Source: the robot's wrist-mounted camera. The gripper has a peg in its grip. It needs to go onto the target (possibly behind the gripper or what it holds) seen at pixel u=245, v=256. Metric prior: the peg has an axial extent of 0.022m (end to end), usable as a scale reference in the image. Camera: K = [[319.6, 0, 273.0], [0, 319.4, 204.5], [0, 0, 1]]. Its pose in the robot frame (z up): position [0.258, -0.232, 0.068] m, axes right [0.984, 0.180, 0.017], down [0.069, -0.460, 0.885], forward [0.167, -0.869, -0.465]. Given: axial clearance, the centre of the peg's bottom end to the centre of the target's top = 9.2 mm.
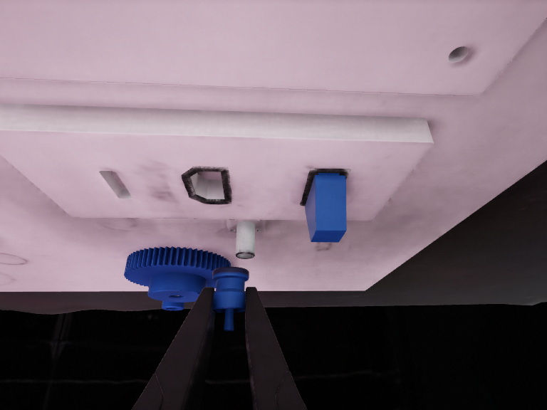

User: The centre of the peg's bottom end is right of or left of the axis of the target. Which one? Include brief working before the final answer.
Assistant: Leading end at (231,271), target at (245,256)
Gap along the axis ≈ 9.2 mm
Pushed straight on, it lands at (232,249)
Its miss has a component of 13.4 px left
Scale that way ≈ 2.38 px/mm
Offset = 13.4 / 2.38 = 5.6 mm
Answer: Left

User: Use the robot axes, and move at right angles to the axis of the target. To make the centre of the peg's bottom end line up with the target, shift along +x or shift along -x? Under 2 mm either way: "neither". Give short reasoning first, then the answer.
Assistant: Move right ≈ 5.6 mm, along [1.00, 0.07, 0.00]
Move farther from the camera ≈ 8.7 mm, along [0.07, -1.00, 0.00]
x: 5.6 × 1.0 + 8.7 × 0.07 = 6.2 mm
Answer: +x

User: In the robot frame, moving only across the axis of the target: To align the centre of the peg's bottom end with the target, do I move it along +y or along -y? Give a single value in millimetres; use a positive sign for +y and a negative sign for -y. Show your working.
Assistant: Move right ≈ 5.6 mm, along [1.00, 0.07, 0.00]
Move farther from the camera ≈ 8.7 mm, along [0.07, -1.00, 0.00]
y: 5.6 × 0.07 + 8.7 × -1.0 = -8.3 mm
Answer: -8.3

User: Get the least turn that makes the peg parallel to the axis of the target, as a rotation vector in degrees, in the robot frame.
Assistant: [-2, -1, 0]

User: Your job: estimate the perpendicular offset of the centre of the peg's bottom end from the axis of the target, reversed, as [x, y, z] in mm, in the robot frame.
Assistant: [6.3, -8.3, 0.0]

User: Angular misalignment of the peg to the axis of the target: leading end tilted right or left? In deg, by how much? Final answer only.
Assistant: 0°

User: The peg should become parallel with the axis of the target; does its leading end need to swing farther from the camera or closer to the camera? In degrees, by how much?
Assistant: 2° farther

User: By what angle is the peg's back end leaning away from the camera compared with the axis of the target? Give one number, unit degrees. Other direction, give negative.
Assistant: 2

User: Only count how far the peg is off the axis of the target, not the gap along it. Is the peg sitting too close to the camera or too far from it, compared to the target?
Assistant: Too close
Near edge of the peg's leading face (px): (230,266)
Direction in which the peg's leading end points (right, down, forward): [-0.02, -0.90, 0.43]
